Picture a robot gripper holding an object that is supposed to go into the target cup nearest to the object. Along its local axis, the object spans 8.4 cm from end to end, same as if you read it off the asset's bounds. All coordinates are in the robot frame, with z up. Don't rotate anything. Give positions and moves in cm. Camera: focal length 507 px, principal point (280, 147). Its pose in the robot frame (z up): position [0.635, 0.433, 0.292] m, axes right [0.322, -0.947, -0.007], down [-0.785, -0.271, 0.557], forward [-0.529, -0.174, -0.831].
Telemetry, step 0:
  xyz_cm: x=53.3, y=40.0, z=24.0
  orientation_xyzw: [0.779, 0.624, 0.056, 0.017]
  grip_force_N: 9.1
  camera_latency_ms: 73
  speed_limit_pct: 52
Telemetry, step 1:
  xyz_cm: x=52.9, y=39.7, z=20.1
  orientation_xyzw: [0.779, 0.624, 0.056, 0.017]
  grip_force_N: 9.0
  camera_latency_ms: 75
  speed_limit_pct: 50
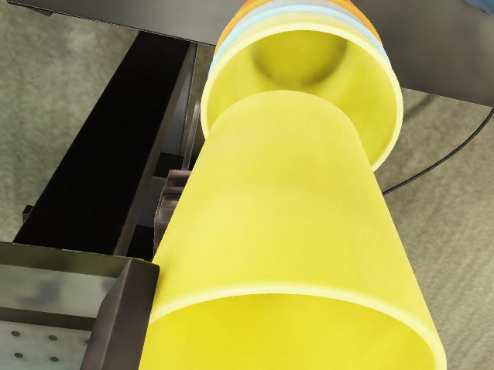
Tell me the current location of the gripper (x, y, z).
x=52.9, y=39.7, z=20.1
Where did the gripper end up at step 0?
x=53.3, y=40.0, z=24.0
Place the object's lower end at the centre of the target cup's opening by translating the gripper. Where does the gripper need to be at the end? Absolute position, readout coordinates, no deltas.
x=53.4, y=39.1, z=18.5
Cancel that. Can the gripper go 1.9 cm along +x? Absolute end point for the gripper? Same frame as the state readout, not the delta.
x=54.8, y=39.7, z=20.1
